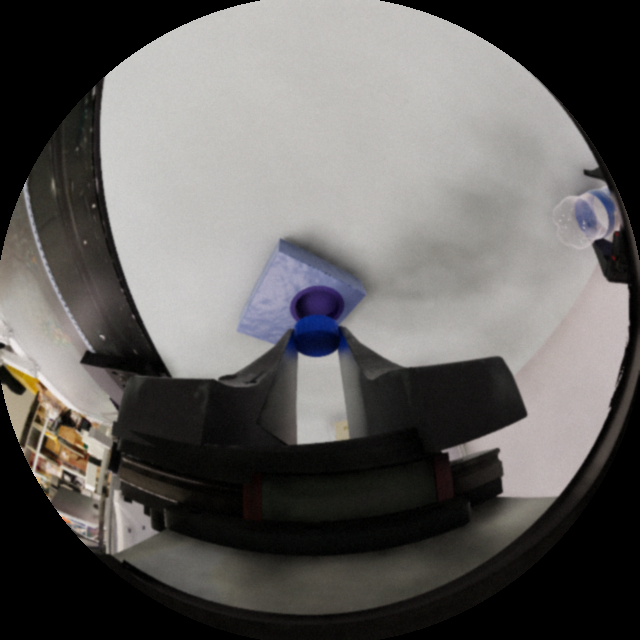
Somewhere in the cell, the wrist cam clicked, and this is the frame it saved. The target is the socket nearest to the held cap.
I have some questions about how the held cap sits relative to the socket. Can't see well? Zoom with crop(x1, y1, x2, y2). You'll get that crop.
crop(270, 250, 370, 350)
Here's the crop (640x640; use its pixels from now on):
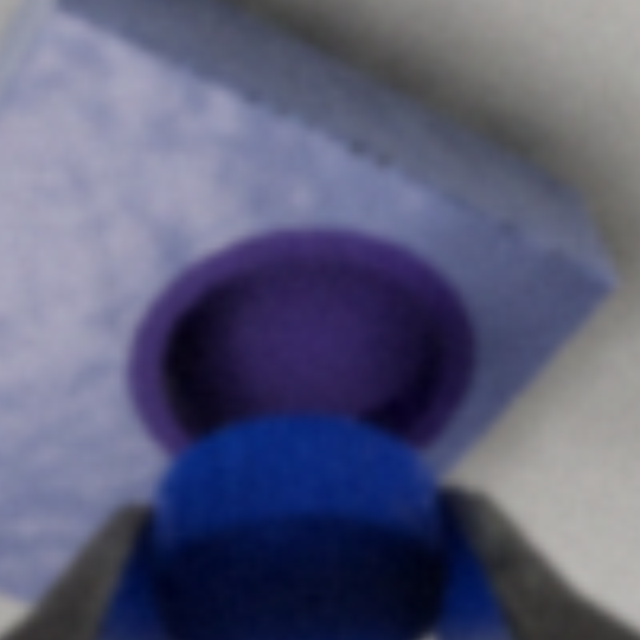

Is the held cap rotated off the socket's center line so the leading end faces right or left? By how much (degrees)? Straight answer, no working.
right, 4.2°

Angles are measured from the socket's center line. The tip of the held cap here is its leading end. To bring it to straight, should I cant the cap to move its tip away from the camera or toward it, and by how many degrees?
Tip away from the camera, 3.7°

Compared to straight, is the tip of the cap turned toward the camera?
Yes
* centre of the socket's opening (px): x=303, y=372
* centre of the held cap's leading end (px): x=297, y=514
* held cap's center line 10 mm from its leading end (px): x=300, y=590
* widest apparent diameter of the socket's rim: 285 px
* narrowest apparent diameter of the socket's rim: 216 px
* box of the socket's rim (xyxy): [160, 255, 443, 474]
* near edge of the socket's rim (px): x=288, y=257
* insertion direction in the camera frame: [-0.10, -0.68, 0.73]
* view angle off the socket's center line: 40.4°
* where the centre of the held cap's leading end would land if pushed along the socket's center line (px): x=280, y=375
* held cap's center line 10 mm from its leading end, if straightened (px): x=306, y=585
